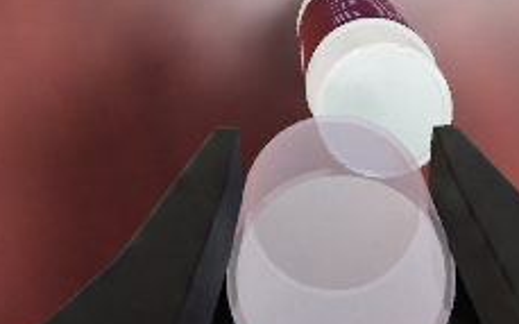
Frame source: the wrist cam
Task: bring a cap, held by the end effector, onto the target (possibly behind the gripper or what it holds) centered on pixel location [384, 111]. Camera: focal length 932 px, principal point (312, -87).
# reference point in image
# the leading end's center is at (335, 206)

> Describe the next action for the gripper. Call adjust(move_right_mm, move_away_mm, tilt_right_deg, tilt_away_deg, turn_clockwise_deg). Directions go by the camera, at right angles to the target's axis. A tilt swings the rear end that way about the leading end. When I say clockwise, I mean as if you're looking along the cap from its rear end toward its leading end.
adjust(11.0, -3.2, 2, 1, 0)
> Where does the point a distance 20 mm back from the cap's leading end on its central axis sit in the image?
(340, 266)
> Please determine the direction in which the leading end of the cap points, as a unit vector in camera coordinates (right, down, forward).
[0.00, -0.03, 1.00]
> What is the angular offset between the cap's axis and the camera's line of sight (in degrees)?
19 degrees
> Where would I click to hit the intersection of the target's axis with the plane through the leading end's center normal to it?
(406, 159)
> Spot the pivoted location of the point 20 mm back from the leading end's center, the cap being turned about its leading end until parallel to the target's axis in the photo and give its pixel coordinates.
(345, 268)
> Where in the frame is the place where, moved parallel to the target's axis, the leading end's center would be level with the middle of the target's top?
(325, 149)
